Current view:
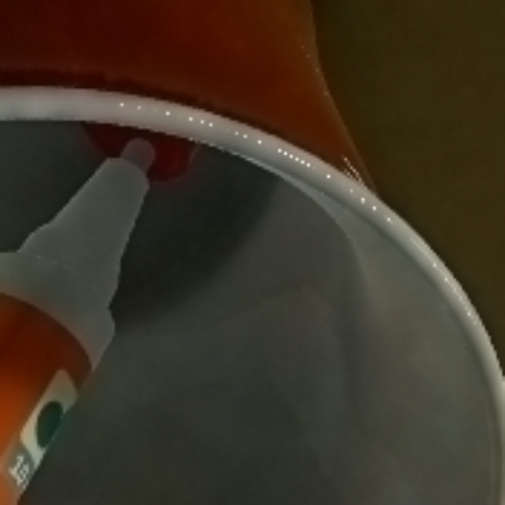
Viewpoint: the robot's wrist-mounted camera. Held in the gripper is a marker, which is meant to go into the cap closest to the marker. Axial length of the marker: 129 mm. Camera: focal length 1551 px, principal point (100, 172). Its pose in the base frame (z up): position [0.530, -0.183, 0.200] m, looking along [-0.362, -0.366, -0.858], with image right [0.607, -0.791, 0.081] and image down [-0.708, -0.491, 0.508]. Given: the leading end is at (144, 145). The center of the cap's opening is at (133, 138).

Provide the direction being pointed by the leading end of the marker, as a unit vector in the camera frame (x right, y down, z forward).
[0.45, -0.72, 0.53]

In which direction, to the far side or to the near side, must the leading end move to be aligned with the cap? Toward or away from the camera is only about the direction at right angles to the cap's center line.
far side

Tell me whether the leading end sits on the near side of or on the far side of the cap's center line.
near side

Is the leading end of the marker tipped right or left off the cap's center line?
left

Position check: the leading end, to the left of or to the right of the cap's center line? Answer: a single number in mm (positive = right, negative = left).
1.7

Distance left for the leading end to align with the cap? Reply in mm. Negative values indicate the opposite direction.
1.7

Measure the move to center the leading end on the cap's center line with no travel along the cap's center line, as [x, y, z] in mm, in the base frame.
[-2.2, 0.8, -2.0]

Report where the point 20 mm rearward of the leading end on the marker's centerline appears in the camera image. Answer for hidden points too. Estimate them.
(69, 268)

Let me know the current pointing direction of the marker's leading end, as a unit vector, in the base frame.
[0.59, -0.20, -0.78]

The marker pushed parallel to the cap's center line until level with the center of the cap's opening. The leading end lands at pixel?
(150, 136)

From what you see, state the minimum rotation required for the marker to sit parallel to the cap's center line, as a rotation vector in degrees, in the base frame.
[-1, -1, -1]
